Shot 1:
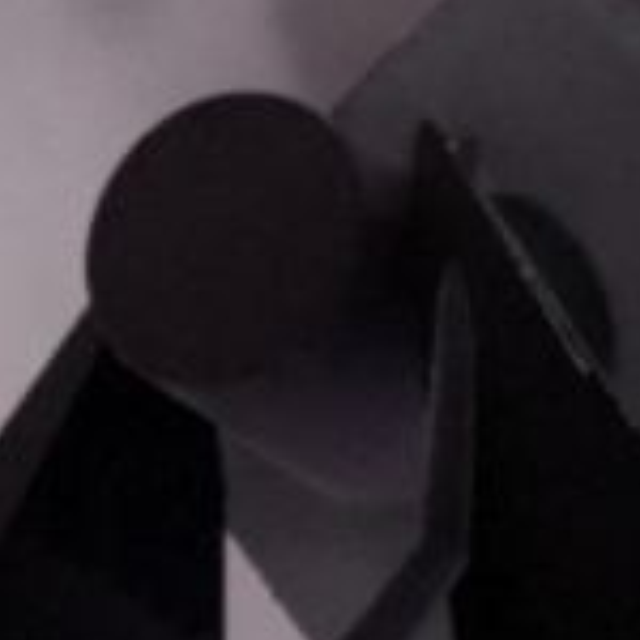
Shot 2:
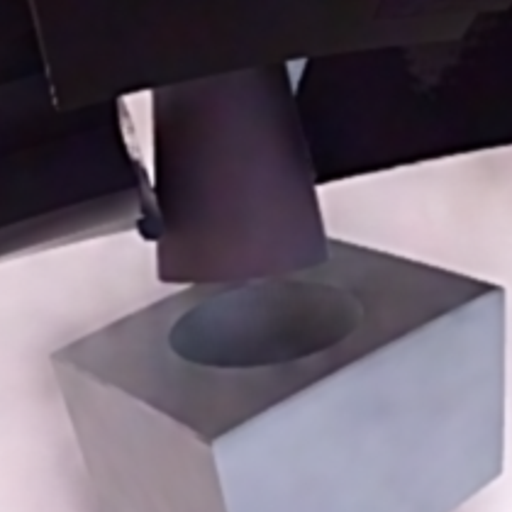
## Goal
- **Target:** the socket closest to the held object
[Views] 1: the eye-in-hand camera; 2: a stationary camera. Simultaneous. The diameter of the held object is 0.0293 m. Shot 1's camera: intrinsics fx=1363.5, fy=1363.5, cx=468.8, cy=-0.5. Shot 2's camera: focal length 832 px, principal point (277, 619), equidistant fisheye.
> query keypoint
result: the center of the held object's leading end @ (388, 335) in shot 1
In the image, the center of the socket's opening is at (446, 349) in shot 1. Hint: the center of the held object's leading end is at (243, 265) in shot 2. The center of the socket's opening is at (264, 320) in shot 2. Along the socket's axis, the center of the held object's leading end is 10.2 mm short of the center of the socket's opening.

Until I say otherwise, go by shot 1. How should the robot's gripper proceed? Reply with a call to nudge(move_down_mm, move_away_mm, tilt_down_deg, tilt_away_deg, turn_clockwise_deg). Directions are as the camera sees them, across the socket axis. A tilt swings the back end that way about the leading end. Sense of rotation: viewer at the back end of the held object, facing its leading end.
nudge(1.5, -2.1, 12, 2, 0)
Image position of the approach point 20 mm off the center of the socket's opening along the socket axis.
(368, 353)
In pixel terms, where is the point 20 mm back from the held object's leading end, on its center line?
(301, 282)
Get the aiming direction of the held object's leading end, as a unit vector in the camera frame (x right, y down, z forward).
[0.29, 0.42, 0.86]
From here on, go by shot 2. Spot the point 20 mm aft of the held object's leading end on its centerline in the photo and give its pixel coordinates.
(228, 150)
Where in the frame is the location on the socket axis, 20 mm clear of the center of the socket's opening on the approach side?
(246, 212)
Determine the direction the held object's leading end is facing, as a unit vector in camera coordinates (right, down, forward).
[0.11, 0.83, 0.55]
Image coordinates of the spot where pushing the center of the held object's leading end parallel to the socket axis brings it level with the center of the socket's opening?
(253, 318)
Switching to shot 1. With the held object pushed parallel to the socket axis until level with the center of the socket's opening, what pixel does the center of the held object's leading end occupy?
(426, 334)
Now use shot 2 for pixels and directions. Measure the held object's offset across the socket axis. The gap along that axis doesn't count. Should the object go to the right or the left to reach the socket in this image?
The right
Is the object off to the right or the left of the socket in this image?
The left
